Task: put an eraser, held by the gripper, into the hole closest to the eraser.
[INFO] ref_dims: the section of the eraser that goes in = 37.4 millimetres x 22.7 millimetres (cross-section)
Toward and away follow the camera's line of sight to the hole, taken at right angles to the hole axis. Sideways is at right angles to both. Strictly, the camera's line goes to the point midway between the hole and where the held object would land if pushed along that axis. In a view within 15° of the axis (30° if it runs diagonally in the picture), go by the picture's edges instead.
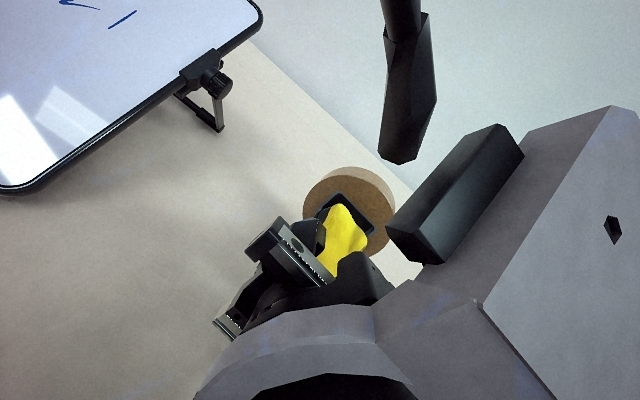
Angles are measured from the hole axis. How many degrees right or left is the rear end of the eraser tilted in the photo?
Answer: 6.7° left.
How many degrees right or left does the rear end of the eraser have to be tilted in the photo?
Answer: 6.7° right.
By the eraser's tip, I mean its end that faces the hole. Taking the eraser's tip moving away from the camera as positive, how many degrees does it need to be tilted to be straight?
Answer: 17.9°
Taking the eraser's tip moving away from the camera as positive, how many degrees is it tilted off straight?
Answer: -17.9°
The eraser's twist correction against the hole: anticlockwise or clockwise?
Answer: The twist correction is anticlockwise.
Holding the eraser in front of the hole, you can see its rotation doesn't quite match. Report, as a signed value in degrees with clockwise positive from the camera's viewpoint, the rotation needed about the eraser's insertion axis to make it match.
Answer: -12.9 degrees
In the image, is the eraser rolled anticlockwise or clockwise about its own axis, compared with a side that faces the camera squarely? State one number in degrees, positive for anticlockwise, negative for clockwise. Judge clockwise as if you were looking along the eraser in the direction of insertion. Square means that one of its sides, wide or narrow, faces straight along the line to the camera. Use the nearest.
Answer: -28.0
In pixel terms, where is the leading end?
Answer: (344, 223)
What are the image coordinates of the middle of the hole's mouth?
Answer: (346, 220)
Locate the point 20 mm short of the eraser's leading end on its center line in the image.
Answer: (332, 241)
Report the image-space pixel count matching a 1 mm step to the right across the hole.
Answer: 1.4
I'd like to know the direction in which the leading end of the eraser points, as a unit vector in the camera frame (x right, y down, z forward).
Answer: [0.47, -0.54, 0.70]
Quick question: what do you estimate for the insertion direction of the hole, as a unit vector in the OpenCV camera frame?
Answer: [0.27, -0.34, 0.90]
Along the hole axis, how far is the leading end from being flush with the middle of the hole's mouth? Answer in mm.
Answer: 6.1 mm
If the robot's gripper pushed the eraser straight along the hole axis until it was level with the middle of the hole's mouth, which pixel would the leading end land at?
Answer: (346, 220)
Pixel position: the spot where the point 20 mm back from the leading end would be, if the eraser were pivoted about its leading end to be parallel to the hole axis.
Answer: (338, 236)
